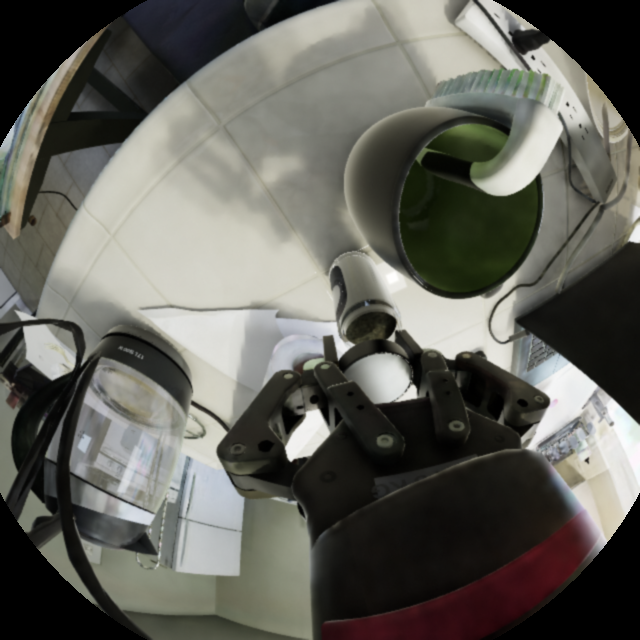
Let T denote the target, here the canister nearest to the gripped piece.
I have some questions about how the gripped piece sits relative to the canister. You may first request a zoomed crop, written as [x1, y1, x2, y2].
[300, 260, 450, 410]
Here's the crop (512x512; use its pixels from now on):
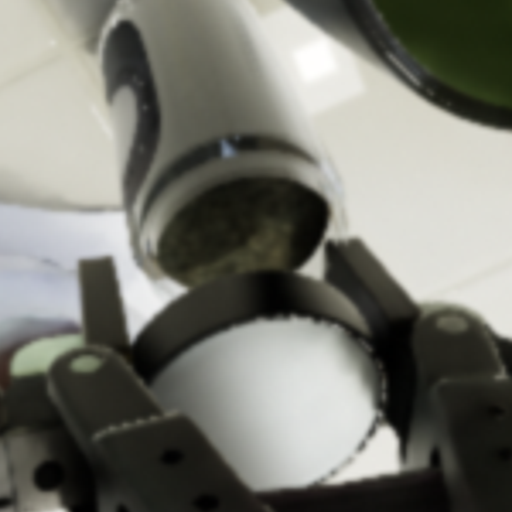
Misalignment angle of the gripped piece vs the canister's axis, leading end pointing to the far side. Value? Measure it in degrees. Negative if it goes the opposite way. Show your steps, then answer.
If it were straight, the gripped piece would be seen about 52° from end-on
It's seen about 43° from end-on
Its rear end leans 52 - 43 = 9° to the near side, so its leading end points to the far side
Answer: 9
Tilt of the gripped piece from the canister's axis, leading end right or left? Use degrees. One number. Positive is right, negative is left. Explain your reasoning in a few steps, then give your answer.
Leading end at (246, 376)
10 mm back along its center line: (258, 414)
If it were straight, that would be at (257, 421)
The difference has a component of 2.7 px right
At about 6.02 px/mm, that's 2.7 / 6.02 = 0.4 mm
Its rear end leans asin(0.4 / 10) = 2° that way, so its leading end points left
Answer: -2
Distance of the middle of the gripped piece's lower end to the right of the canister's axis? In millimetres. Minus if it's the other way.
-6.3
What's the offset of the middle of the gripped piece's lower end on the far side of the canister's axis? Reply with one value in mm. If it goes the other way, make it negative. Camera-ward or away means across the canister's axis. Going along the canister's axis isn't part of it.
6.6
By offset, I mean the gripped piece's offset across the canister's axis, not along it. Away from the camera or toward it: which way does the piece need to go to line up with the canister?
toward
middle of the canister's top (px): (242, 233)
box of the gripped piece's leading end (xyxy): [119, 268, 368, 464]
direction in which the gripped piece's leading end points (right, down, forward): [-0.04, -0.48, 0.87]
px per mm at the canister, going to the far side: 3.8
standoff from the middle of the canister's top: 28.4 mm
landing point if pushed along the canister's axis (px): (218, 266)
